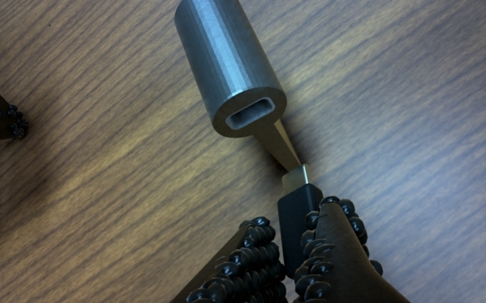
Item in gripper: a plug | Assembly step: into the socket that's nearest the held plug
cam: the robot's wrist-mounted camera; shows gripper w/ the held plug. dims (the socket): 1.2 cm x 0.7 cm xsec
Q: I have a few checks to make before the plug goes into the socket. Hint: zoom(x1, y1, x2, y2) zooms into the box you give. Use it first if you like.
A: zoom(190, 100, 380, 290)
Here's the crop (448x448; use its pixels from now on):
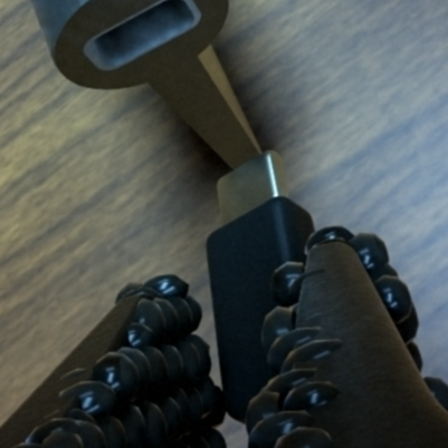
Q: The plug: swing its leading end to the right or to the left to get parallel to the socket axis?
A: left
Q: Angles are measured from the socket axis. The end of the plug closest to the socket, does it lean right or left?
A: It leans right.
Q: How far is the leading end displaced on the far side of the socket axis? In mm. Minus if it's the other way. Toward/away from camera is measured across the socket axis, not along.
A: 5.8
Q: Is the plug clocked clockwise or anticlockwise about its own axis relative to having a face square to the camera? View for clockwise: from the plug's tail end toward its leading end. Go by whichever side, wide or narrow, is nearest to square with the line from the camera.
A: anticlockwise
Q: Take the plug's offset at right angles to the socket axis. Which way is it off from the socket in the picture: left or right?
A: Right
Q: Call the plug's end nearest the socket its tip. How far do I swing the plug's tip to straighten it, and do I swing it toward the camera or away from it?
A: 14°, toward the camera
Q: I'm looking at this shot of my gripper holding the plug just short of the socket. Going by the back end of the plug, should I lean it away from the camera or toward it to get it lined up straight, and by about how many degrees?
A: Away from the camera, 14°
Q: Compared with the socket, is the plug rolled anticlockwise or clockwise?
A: anticlockwise
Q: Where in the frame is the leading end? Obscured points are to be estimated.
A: (247, 166)
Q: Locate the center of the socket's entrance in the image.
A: (142, 33)
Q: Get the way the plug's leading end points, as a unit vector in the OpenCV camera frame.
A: [-0.05, -0.74, 0.67]
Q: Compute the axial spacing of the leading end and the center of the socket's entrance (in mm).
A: 17.8
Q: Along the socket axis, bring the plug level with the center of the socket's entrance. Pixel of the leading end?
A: (190, 41)
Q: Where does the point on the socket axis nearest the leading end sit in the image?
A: (198, 161)
